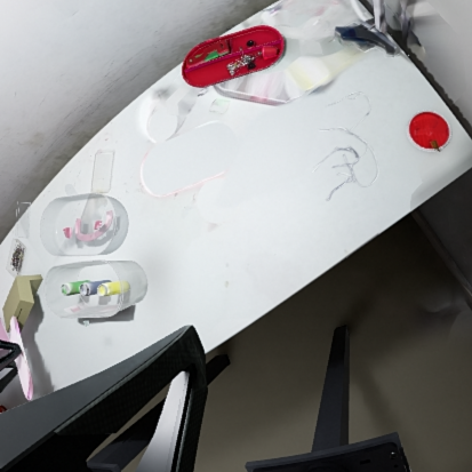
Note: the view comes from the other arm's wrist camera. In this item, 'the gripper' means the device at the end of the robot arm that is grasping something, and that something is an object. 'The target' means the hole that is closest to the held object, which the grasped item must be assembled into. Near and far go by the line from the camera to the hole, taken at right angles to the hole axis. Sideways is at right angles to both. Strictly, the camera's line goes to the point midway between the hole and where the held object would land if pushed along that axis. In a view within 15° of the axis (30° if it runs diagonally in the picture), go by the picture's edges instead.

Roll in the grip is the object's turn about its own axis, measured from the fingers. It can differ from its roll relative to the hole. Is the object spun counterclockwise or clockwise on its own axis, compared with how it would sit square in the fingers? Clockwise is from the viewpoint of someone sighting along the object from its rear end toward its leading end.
clockwise
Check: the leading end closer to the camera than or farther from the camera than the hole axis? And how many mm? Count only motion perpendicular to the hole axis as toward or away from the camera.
Unclear from this view: probably between 13.0 mm closer and 2.0 mm closer. I'd look again from closer, or from another side.
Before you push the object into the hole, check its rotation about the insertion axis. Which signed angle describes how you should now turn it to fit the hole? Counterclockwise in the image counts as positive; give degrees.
-4.8°
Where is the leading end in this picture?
(11, 319)
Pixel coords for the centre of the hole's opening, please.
(17, 319)
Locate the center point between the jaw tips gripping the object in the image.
(18, 357)
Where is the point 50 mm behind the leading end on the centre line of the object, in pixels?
(17, 347)
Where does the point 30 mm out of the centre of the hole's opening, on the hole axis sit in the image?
(20, 334)
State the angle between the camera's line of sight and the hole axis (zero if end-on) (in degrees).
50.2°
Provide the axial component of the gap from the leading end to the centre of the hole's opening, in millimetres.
2.8 mm
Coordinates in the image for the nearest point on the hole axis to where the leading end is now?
(17, 320)
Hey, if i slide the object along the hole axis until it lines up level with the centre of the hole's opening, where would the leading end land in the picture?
(10, 318)
